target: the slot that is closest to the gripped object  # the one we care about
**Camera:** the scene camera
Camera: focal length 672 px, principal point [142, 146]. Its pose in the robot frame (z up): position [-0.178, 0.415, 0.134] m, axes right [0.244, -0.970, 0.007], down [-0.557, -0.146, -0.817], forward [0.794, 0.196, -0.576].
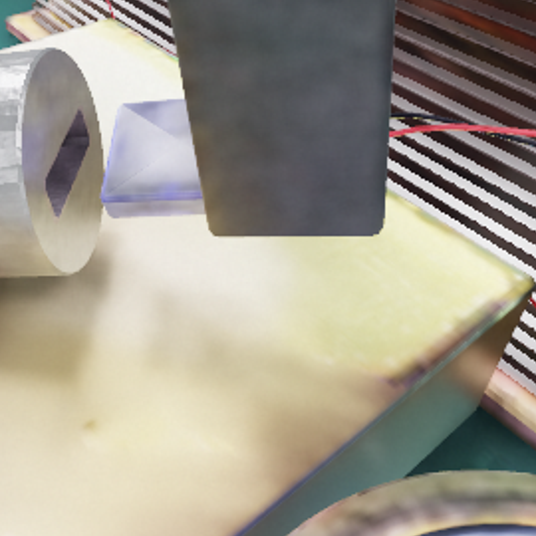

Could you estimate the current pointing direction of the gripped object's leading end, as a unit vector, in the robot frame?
[-0.06, 0.98, -0.21]
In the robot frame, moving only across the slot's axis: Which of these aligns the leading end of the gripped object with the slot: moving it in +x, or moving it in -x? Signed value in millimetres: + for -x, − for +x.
-2.3
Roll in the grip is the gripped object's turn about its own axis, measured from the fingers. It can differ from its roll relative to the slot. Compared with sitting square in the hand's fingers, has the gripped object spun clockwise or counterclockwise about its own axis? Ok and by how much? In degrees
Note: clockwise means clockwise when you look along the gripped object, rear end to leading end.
Counterclockwise, 15 degrees
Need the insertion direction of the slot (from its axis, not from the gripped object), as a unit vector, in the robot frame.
[-0.07, 0.97, -0.21]
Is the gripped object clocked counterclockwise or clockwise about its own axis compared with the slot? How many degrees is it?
Counterclockwise, 16 degrees
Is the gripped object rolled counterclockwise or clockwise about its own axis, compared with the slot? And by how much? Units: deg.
Counterclockwise, 16 degrees
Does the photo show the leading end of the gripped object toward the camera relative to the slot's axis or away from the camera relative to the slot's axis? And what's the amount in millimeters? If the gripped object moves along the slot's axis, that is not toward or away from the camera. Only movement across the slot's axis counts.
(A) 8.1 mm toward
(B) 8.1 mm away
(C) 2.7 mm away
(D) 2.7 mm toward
D
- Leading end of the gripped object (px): [112, 158]
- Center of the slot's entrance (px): [69, 160]
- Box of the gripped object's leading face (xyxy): [97, 100, 125, 221]
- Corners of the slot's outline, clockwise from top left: [80, 106], [90, 141], [57, 221], [43, 183]
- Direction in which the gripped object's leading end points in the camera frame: [-0.96, 0.06, 0.26]
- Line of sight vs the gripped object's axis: 72 degrees
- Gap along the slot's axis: 8.2 mm
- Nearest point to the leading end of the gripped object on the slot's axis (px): [117, 156]
